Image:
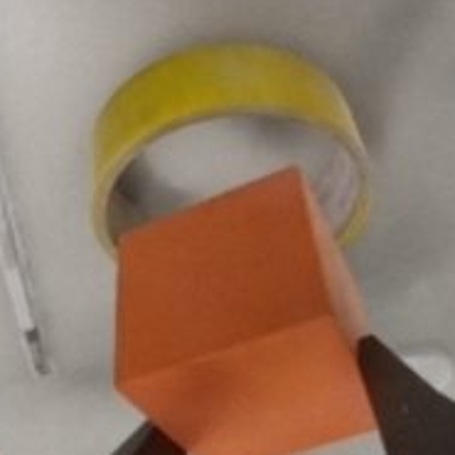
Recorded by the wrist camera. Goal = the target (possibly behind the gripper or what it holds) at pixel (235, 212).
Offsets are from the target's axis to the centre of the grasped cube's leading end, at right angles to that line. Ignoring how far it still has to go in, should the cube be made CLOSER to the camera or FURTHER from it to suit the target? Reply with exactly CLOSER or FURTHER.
FURTHER
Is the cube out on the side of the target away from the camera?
No
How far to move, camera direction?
9.5 mm away from the camera.
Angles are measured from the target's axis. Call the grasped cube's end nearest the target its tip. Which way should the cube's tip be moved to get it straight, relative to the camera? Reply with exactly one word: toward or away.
toward
